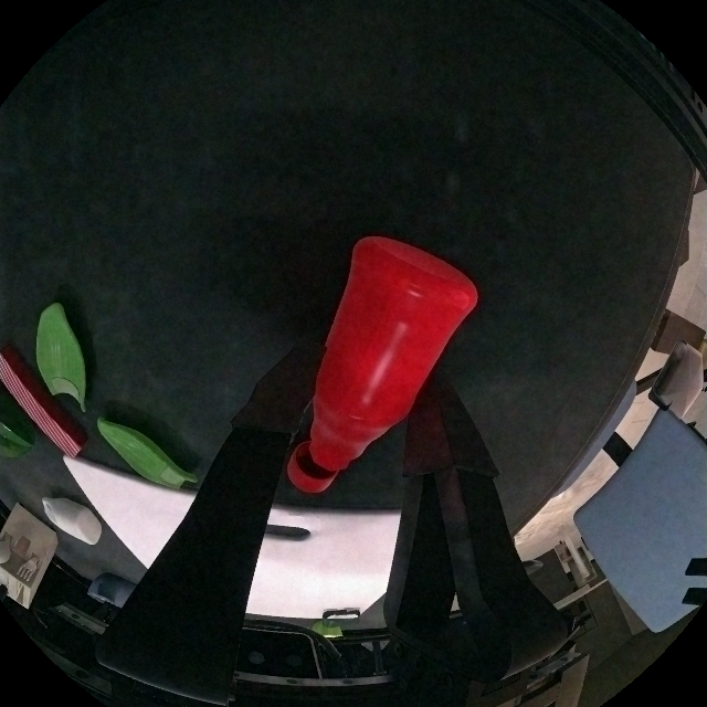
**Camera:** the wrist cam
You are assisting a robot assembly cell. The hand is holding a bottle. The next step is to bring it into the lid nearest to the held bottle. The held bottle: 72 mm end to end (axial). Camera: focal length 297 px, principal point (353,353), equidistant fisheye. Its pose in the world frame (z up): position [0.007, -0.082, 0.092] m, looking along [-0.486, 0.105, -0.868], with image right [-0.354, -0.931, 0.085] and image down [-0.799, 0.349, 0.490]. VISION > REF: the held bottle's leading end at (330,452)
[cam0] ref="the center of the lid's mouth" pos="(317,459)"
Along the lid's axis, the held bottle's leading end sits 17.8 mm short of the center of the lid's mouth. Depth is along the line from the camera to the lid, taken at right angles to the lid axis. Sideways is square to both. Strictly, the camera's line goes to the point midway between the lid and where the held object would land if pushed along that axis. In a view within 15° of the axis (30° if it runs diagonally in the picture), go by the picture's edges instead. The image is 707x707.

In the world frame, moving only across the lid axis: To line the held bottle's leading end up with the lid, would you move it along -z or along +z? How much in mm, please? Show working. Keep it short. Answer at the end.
Move right ≈ -2.9 mm, along [-0.66, -0.64, 0.39]
Move to the far side ≈ 7.4 mm, along [-0.19, -0.37, -0.91]
z: -2.9 × 0.39 + 7.4 × -0.91 = -7.9 mm
=> 7.9 mm -z
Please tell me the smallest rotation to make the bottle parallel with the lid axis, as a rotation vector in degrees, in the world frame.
[-1, -1, -3]
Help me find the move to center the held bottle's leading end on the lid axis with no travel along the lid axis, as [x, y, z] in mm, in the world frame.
[0.5, -0.9, -7.9]
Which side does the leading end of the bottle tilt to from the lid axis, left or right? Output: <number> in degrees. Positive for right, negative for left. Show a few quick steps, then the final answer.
Leading end at (330,452)
50 mm back along its center line: (387,336)
If it were straight, that would be at (397,342)
The difference has a component of 11.7 px left
At about 3.98 px/mm, that's 11.7 / 3.98 = 2.9 mm
Its tail end leans asin(2.9 / 50) = 3° that way, so its leading end points right
=> +3
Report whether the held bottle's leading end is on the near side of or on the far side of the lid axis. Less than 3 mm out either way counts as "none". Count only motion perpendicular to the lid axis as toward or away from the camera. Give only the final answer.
near side
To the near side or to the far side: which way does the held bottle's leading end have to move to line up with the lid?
far side
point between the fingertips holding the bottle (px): (371,362)
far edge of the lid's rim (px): (325,446)
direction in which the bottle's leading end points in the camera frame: [-0.33, 0.79, 0.52]
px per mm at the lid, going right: 2.4
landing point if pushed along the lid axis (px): (315,476)
